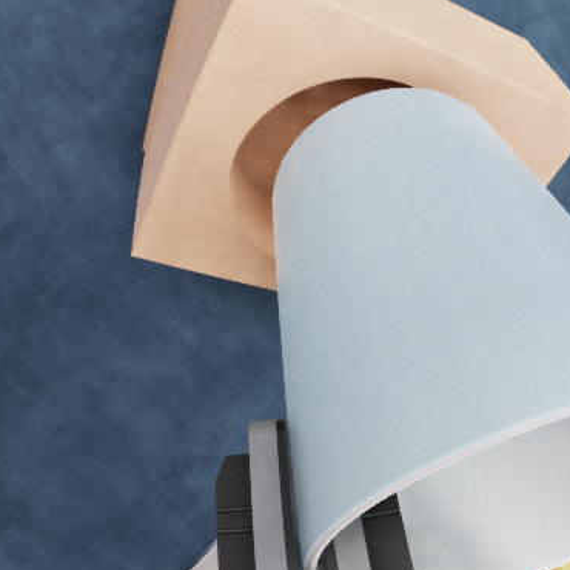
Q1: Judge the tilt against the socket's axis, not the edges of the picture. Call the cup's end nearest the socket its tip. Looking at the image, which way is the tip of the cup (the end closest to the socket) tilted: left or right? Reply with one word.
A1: left
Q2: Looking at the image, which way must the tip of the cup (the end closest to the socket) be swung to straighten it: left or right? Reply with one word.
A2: right
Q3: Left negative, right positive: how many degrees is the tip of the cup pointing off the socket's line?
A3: -3°
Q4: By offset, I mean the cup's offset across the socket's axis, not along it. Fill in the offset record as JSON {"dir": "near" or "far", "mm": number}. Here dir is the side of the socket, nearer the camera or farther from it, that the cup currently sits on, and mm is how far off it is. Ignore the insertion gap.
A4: {"dir": "near", "mm": 1.8}
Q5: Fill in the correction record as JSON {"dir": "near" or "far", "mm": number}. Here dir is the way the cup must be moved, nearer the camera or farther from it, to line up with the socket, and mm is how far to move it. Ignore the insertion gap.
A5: {"dir": "far", "mm": 1.8}
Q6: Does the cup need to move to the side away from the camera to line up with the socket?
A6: Yes
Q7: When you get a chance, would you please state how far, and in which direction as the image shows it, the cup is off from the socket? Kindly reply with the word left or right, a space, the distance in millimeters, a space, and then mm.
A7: right 9.9 mm
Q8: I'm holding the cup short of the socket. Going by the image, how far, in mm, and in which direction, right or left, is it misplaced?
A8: 9.9 mm, right
